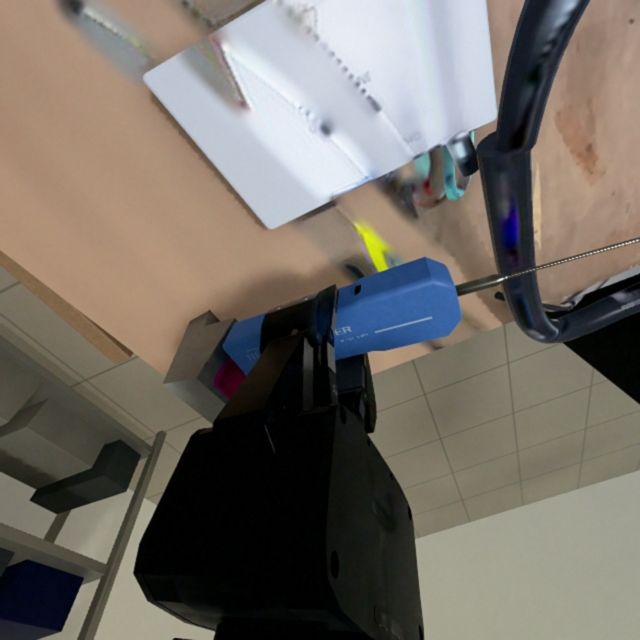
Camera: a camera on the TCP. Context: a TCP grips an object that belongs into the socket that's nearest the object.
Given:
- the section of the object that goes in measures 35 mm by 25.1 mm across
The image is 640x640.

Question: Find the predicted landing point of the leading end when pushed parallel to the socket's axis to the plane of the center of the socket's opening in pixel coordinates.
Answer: (236, 353)

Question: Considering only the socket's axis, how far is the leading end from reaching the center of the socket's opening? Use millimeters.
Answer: 4.9 mm

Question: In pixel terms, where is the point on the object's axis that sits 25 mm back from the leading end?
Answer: (272, 343)

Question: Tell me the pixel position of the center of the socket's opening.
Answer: (243, 383)

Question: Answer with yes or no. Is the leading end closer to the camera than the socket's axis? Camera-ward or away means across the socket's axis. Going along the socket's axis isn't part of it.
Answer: yes

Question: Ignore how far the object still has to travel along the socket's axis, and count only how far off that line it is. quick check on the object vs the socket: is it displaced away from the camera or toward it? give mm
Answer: toward the camera, 2.7 mm

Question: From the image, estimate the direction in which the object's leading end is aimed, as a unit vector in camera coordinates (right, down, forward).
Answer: [-0.90, 0.26, 0.36]

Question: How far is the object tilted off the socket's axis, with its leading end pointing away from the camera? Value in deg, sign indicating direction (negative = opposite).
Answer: -8

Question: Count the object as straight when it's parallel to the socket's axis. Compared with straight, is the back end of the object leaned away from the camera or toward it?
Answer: Away from the camera

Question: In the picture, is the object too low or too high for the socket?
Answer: It's too high in the picture.

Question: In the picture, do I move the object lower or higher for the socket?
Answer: Move it lower in the picture.

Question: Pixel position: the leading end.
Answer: (241, 352)

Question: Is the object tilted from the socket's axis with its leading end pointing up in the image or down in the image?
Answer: down

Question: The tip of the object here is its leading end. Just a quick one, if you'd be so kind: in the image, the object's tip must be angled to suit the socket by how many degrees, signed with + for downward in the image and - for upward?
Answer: -4°
